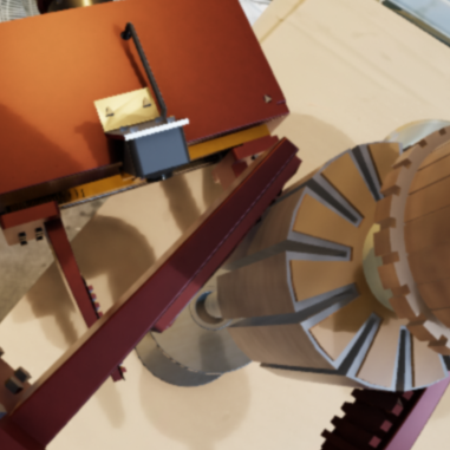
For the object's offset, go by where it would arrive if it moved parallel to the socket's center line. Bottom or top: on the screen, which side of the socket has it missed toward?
bottom
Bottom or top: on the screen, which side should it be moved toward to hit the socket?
top
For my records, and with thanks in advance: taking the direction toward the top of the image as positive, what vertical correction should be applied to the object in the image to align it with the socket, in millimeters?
+3.9 mm
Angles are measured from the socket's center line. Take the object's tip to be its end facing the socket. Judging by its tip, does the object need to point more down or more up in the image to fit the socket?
down
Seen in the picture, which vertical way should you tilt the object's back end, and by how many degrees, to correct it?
Up, 10.4°
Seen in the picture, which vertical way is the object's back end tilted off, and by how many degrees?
Down, 10.4°
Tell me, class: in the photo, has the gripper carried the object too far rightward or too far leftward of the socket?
It has carried it too far leftward.
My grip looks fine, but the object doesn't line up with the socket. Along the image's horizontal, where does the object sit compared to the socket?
To the left of it.
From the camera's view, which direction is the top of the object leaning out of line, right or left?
Right
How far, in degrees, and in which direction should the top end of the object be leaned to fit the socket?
4.0° to the left
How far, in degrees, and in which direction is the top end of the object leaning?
4.0° to the right
